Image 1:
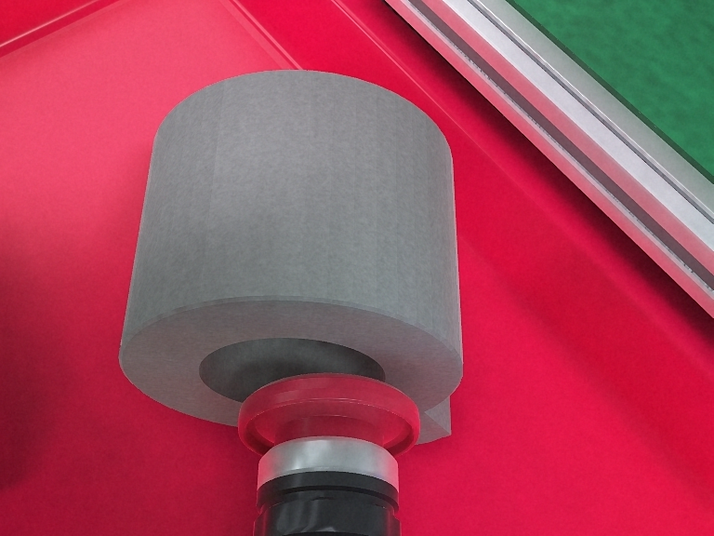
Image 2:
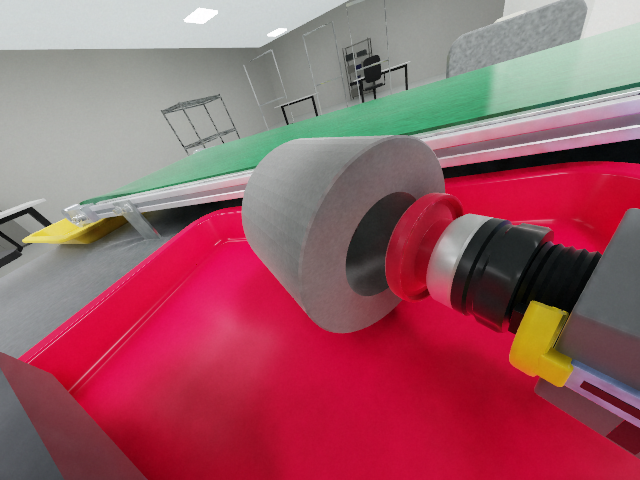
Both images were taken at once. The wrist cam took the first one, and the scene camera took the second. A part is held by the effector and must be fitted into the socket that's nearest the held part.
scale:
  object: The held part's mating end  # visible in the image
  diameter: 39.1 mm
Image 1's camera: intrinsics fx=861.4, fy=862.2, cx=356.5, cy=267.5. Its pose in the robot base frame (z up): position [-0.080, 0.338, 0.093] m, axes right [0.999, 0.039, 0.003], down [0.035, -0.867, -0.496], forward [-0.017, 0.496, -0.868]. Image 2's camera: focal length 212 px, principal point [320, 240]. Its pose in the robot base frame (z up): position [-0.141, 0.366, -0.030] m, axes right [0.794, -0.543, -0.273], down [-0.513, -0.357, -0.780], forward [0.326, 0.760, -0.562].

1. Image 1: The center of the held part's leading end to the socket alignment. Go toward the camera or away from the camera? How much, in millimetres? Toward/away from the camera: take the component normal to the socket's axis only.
Toward, 1.5 mm

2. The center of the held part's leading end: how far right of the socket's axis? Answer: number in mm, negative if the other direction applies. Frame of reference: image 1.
8.4

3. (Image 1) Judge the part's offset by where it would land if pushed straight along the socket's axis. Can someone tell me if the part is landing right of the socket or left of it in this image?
It's landing right of it.

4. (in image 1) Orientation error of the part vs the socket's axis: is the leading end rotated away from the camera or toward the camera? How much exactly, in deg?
Away, 3°

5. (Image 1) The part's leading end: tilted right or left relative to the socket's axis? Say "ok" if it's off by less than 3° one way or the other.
ok

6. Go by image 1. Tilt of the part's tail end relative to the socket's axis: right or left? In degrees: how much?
Right, 1°
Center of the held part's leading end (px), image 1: [329, 402]
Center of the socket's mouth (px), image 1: [292, 377]
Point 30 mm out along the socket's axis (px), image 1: [285, 515]
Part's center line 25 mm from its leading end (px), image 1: [327, 516]
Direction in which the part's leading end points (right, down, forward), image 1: [0.00, -0.84, 0.55]
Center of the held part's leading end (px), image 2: [414, 244]
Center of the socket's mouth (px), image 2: [387, 247]
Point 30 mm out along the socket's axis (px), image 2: [479, 289]
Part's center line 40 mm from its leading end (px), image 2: [574, 299]
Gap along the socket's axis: 5.0 mm
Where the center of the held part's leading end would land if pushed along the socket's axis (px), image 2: [402, 240]
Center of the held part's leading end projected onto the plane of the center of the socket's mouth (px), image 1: [330, 381]
